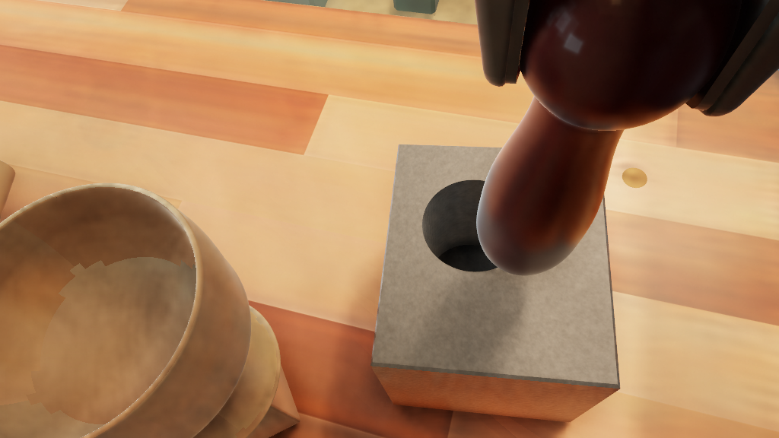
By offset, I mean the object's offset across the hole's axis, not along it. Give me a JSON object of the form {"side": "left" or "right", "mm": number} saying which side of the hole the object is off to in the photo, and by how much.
{"side": "right", "mm": 10.4}
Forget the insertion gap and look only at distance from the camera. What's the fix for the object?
Move it away from the camera.
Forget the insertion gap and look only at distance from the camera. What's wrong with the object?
Too close to the camera.
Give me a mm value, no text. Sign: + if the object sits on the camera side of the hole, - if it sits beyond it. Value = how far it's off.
8.6
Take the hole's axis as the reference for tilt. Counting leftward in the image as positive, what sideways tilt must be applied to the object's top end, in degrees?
2°
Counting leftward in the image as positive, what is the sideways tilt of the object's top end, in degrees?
-2°
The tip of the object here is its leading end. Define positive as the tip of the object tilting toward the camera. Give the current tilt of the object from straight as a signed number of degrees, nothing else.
-8
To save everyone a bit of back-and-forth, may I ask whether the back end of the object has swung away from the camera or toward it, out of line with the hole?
Toward
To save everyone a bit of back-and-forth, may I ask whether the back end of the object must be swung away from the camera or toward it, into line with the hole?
Away
